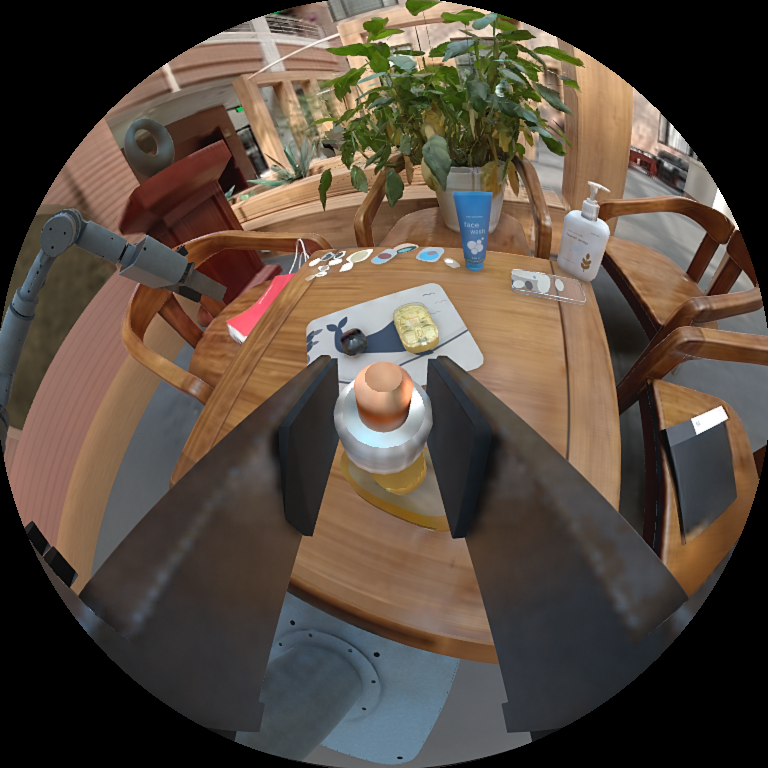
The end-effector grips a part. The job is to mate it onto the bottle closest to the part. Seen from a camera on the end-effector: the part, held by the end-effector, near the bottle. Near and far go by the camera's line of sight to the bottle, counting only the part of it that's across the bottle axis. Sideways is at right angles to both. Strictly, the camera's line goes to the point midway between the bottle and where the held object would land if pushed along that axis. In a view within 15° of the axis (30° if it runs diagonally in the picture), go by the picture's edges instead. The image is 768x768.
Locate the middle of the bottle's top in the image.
(395, 461)
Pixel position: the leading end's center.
(383, 433)
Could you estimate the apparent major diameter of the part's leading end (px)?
84 px
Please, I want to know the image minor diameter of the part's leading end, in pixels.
77 px
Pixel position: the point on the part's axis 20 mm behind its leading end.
(383, 407)
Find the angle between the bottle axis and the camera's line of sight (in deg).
19°
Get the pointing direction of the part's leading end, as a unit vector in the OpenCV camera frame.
[0.00, 0.55, 0.84]
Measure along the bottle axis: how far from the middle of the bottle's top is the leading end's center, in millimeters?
24.6 mm
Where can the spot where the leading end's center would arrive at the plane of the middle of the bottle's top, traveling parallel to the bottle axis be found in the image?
(395, 453)
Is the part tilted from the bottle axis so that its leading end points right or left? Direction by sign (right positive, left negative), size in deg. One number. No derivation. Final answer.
-11
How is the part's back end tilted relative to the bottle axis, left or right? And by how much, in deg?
Right, 11°
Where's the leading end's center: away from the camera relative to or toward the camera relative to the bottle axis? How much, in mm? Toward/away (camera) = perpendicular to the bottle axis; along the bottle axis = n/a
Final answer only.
Away, 3.4 mm
